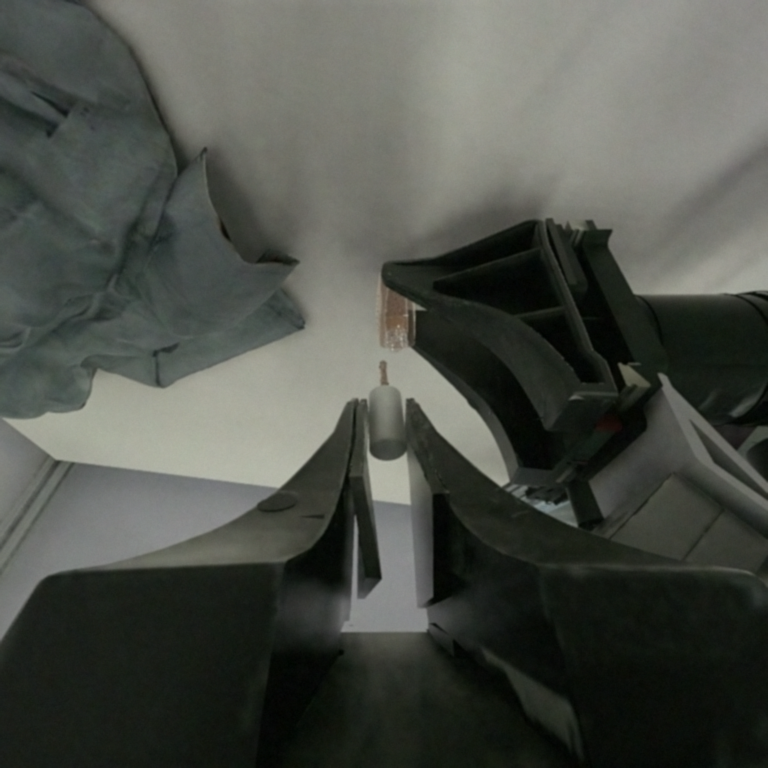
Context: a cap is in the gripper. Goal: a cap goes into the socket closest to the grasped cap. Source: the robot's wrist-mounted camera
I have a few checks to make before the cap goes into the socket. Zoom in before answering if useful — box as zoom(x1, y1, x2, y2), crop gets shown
zoom(360, 320, 470, 430)
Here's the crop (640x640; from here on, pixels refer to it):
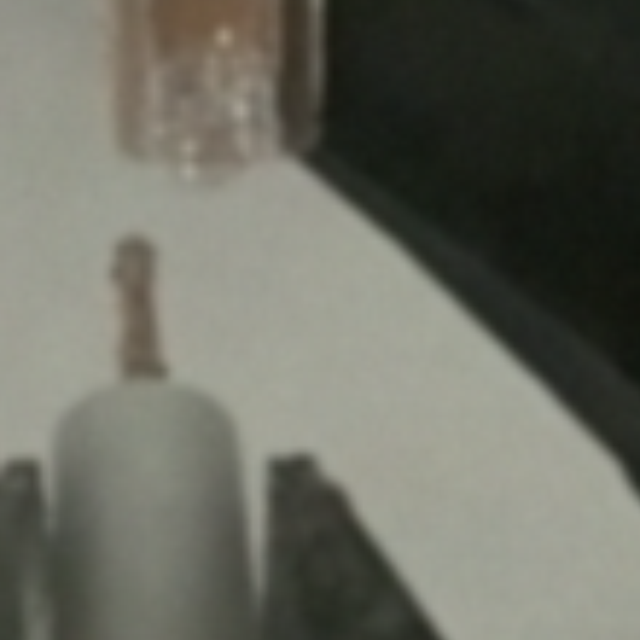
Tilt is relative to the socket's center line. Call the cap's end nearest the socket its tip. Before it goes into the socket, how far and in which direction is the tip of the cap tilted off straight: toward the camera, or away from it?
10° away from the camera
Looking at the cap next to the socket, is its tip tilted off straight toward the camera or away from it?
Its tip is tilted off away from the camera.
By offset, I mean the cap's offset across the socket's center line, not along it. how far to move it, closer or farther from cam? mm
closer, 4.6 mm
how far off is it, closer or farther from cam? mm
farther, 4.6 mm
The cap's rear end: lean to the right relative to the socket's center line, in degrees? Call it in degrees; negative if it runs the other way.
5
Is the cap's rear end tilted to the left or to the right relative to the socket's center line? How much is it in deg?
Right, 5°
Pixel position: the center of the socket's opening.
(209, 161)
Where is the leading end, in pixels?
(132, 247)
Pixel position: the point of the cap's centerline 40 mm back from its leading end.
(152, 599)
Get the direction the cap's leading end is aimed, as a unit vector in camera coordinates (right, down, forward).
[-0.04, -0.68, 0.74]
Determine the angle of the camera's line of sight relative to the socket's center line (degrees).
46°
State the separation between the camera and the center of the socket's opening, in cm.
16.7 cm
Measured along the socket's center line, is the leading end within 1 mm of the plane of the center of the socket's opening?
No
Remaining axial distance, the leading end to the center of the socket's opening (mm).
6.4 mm
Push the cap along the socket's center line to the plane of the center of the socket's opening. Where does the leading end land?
(136, 193)
